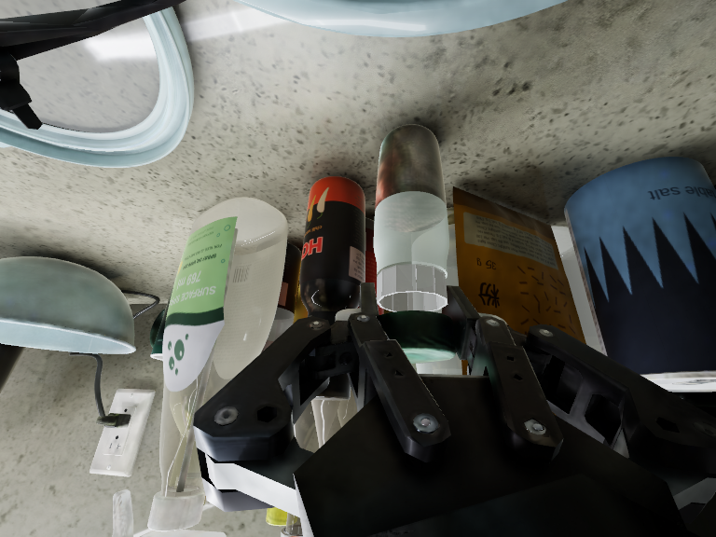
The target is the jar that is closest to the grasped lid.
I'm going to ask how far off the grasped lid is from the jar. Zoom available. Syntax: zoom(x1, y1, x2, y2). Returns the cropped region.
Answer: zoom(330, 240, 480, 390)
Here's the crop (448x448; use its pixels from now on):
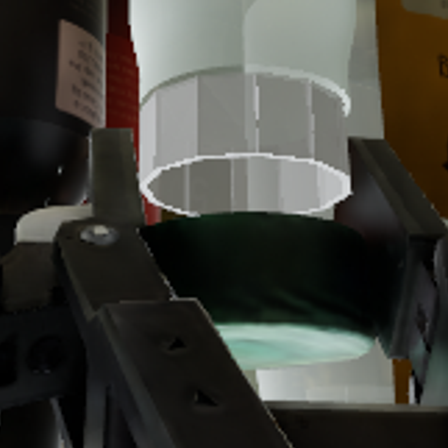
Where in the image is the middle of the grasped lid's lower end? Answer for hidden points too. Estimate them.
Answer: (241, 247)
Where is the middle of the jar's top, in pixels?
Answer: (244, 189)
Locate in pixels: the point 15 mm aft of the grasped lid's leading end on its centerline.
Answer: (246, 336)
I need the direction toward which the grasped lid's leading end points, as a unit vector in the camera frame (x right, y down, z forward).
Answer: [0.02, -0.90, 0.43]
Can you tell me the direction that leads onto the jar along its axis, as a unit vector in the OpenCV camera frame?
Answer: [0.05, -0.91, 0.42]
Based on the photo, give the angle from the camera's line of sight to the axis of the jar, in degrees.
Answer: 72°
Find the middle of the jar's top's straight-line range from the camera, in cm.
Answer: 16.5 cm
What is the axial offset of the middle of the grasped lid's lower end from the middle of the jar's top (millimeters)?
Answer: 9.2 mm
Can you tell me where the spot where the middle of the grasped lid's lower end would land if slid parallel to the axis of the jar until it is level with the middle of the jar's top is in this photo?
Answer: (240, 195)
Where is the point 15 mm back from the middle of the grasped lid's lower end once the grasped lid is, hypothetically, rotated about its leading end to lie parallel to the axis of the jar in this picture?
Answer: (243, 336)
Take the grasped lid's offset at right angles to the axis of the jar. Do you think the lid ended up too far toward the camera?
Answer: No
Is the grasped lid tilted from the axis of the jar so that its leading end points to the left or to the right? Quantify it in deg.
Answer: left, 2°
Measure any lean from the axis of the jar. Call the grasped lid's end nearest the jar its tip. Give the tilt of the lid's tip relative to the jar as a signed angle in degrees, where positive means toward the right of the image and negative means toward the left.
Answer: -2°
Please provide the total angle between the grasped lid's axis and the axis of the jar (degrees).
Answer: 2°
